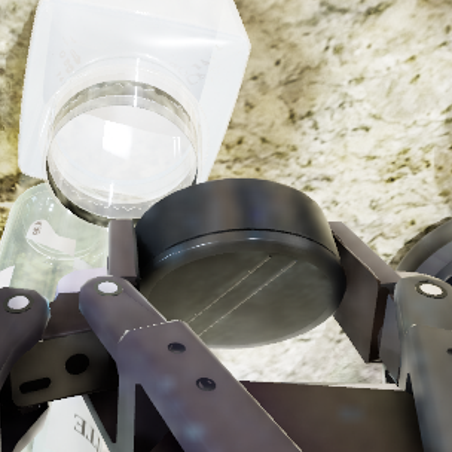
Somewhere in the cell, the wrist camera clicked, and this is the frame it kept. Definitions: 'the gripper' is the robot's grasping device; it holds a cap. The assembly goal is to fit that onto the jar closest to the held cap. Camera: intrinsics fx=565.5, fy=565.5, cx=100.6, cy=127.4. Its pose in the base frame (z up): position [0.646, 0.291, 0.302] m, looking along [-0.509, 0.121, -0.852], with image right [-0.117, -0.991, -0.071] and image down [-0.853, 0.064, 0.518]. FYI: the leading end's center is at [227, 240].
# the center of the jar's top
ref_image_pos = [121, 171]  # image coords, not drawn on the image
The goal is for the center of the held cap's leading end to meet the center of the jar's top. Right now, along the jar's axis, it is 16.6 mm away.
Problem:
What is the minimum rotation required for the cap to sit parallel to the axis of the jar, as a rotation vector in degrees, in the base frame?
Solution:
[-1, 12, 0]
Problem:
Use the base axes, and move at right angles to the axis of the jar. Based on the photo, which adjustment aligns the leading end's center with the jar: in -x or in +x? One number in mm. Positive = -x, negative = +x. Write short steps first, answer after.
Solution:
Move right ≈ -29.6 mm, along [-0.01, -1.00, 0.00]
Move away from the camera ≈ -13.9 mm, along [-1.00, 0.01, 0.00]
x: -29.6 × -0.01 + -13.9 × -1.0 = 14.2 mm
Answer: -14.2
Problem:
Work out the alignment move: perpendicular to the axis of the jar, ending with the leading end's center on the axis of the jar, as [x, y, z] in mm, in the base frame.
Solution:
[14.1, 29.5, 0.0]
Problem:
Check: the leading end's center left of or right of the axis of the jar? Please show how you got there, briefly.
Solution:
Leading end at [227, 240], jar at [121, 171]
Gap along the axis ≈ 16.6 mm
Pushed straight on, it lands at [220, 203]
Its miss has a component of 97.6 px right
Scale that way ≈ 3.3 px/mm
Offset = 97.6 / 3.3 = 29.6 mm
Answer: right
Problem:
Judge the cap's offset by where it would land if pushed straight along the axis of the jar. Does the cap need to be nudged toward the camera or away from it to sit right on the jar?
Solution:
Toward it
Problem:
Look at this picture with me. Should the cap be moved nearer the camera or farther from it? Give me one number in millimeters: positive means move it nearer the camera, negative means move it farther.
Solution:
+13.9 mm
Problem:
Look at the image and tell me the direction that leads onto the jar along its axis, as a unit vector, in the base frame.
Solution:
[0.00, 0.00, -1.00]
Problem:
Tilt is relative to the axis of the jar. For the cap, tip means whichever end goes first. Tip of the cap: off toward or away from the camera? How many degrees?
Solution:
Toward, 12°
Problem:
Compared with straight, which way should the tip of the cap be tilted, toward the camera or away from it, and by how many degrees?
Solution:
Away from the camera, 12°
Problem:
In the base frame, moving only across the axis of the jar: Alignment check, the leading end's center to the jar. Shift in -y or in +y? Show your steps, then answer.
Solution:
Move right ≈ -29.6 mm, along [-0.01, -1.00, 0.00]
Move away from the camera ≈ -13.9 mm, along [-1.00, 0.01, 0.00]
y: -29.6 × -1.0 + -13.9 × 0.01 = 29.5 mm
Answer: +y
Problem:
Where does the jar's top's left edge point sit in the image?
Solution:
[41, 175]
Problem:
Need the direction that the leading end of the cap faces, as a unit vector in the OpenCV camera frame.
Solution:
[0.02, -0.69, 0.73]
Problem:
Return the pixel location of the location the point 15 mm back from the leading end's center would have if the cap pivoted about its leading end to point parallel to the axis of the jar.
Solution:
[234, 280]
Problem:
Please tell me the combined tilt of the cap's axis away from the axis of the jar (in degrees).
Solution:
12°
